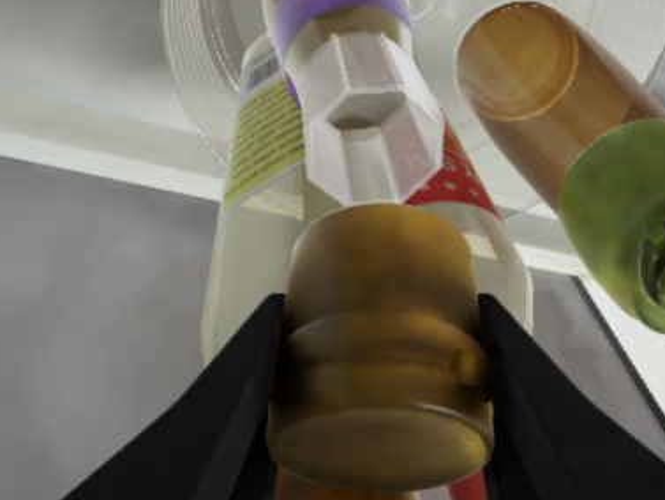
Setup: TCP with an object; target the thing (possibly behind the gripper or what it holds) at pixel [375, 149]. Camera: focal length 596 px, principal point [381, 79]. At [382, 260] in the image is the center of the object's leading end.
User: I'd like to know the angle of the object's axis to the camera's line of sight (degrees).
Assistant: 55 degrees
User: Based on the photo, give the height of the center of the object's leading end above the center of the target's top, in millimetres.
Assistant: 10 mm
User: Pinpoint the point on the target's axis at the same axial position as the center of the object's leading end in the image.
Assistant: [383, 178]
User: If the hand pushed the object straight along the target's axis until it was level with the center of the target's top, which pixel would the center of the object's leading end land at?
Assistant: [374, 226]
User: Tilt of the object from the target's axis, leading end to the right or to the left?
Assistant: right
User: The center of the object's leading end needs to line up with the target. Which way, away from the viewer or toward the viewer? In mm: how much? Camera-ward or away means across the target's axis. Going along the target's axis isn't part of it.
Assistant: toward, 18 mm
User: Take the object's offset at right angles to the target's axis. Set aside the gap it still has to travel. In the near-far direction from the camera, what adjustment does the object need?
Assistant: Move it nearer the camera.
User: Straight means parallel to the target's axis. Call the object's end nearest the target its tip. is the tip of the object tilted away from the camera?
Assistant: no
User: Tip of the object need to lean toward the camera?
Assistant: No
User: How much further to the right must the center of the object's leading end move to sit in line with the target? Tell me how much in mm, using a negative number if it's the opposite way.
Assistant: 4
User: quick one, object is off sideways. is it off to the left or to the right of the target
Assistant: to the left
